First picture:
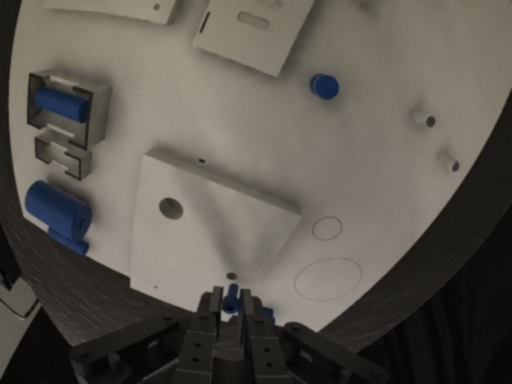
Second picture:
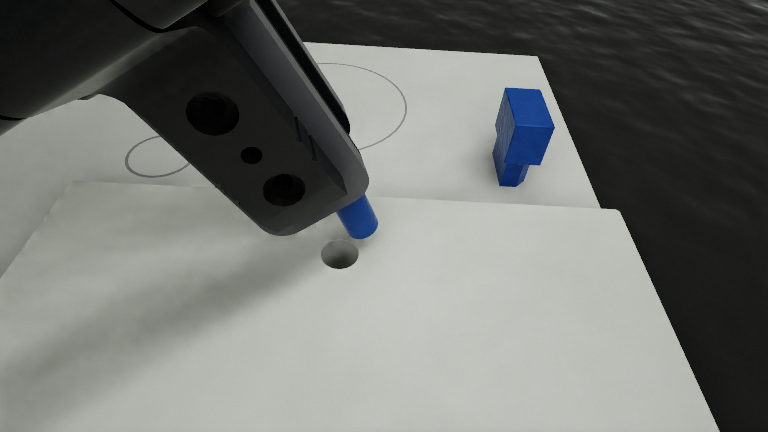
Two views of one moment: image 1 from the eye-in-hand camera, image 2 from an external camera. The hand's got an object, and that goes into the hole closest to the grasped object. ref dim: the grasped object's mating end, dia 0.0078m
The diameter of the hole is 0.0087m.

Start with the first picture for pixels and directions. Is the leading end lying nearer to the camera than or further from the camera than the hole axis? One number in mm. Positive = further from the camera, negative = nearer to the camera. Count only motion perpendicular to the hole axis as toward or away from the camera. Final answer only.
6
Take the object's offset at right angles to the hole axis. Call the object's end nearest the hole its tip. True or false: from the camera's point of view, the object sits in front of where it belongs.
False
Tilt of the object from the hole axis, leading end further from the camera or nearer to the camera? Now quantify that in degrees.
further, 20°
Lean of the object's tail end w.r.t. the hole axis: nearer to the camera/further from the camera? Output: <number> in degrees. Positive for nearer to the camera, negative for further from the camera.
20
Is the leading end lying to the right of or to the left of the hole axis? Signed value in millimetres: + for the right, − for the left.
3
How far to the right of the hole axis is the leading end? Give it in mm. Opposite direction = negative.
3
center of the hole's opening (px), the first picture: (231, 276)
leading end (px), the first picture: (233, 287)
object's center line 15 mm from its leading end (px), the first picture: (231, 298)
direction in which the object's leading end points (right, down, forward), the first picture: [0.03, -0.18, 0.98]
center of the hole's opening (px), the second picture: (339, 253)
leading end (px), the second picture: (363, 226)
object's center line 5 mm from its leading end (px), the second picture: (356, 214)
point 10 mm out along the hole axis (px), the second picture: (339, 225)
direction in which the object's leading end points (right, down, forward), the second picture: [0.27, 0.58, 0.76]
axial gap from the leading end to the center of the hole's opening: 5 mm
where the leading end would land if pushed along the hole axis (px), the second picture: (362, 241)
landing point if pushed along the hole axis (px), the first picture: (234, 281)
